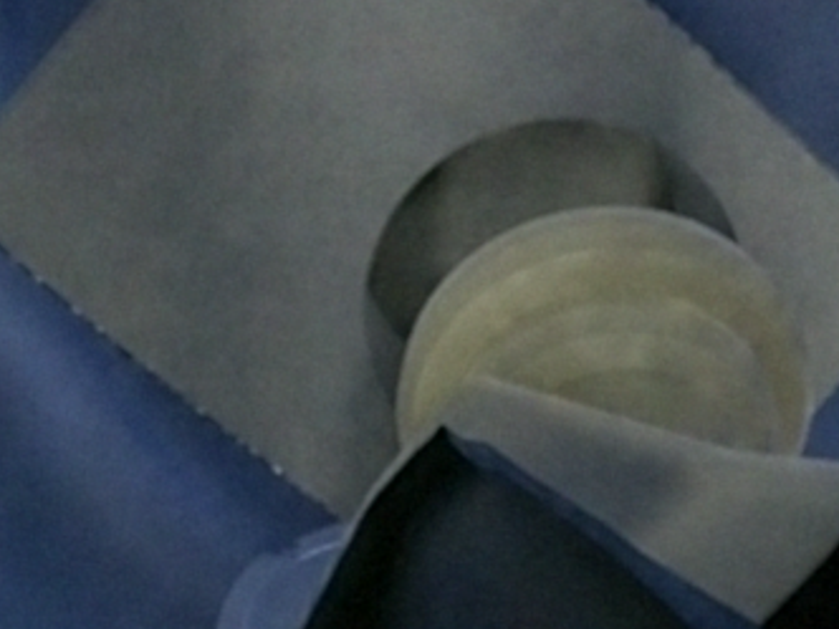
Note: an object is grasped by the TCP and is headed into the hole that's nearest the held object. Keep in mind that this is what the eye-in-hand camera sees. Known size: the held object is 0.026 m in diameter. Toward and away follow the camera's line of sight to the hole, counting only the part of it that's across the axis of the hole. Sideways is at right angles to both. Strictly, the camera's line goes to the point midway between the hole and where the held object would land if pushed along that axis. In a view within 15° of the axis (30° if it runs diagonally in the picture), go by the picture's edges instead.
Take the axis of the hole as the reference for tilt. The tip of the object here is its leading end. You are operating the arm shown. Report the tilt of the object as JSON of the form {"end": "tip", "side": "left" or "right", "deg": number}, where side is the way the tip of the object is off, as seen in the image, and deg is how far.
{"end": "tip", "side": "right", "deg": 8}
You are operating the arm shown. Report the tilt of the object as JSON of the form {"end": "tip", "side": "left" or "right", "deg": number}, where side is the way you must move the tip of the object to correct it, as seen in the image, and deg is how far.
{"end": "tip", "side": "left", "deg": 8}
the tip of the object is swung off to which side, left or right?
right
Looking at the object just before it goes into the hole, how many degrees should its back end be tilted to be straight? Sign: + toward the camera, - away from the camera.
+5°
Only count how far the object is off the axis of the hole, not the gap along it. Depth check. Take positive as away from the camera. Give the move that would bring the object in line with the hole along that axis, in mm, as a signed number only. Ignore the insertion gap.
+1.7
